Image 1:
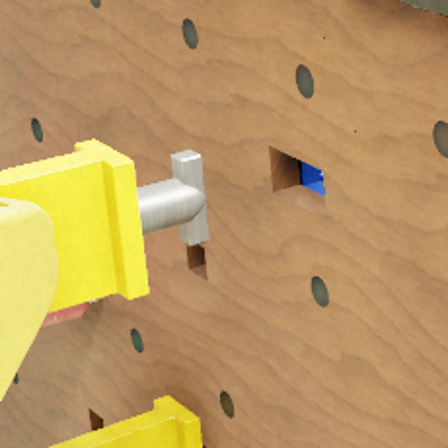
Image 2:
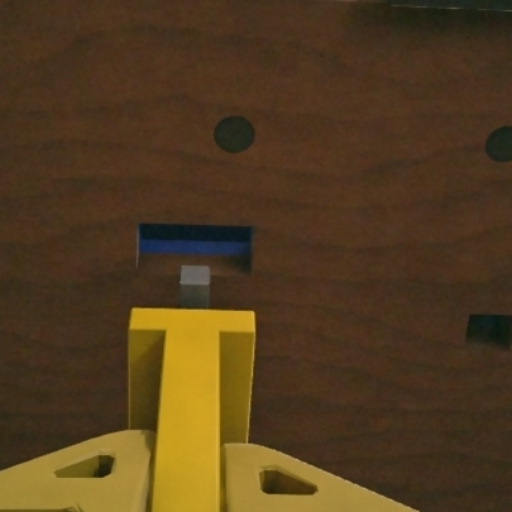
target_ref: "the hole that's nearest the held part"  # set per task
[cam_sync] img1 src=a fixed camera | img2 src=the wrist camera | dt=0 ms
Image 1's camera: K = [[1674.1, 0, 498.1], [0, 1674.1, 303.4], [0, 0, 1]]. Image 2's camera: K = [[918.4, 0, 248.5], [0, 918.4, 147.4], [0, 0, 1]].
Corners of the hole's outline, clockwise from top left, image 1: x=269, y=146, x=323, y=171, x=326, y=218, x=273, y=191
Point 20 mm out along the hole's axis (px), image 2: x=193, y=331
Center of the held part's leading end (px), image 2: x=193, y=314
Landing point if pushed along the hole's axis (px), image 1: x=296, y=168
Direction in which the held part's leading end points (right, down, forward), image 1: [0.79, -0.27, 0.55]
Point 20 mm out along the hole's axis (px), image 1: x=199, y=209
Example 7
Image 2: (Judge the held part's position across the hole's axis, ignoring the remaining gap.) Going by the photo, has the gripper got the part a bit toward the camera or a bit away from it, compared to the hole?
A bit toward the camera, 2 mm.
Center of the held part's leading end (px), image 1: x=200, y=195
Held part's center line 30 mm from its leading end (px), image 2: x=186, y=489
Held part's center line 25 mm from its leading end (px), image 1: x=66, y=231
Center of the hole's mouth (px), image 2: x=195, y=250
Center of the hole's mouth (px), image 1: x=297, y=181
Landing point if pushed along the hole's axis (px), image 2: x=194, y=236
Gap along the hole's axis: 20 mm
